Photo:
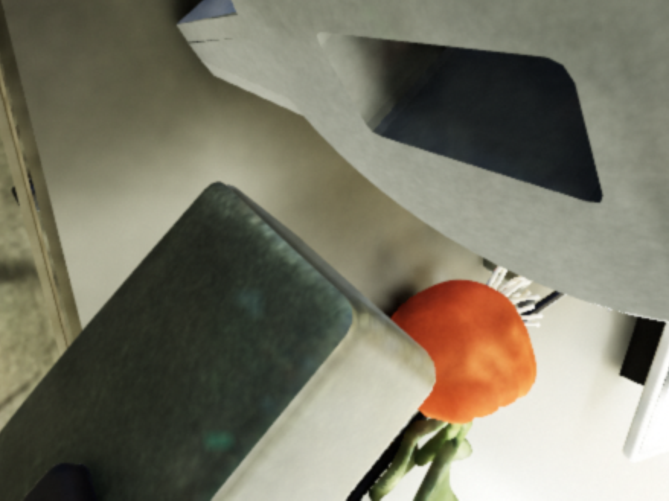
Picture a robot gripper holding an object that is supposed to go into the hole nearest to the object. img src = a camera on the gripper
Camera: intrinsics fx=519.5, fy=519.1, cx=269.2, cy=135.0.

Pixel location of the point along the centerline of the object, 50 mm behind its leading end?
(156,464)

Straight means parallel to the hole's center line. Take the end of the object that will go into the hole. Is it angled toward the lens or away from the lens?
Toward the lens

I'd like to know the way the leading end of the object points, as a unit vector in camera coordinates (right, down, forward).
[0.63, -0.77, 0.10]

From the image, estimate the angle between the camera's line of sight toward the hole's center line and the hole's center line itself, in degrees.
60°

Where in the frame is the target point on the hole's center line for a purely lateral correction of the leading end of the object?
(322,245)

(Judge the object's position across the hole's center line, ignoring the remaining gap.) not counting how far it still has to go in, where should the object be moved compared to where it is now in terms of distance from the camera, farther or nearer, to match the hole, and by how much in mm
nearer, 10.9 mm

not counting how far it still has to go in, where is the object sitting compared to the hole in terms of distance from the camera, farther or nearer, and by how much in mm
farther, 10.9 mm

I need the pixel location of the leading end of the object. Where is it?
(319,256)

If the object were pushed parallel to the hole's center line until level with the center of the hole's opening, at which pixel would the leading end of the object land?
(426,129)

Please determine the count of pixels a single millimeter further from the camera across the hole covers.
2.6

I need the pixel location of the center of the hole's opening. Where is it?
(439,107)

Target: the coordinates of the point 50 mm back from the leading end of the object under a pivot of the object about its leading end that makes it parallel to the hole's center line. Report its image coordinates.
(135,473)

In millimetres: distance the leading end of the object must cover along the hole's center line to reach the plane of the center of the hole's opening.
36.5 mm
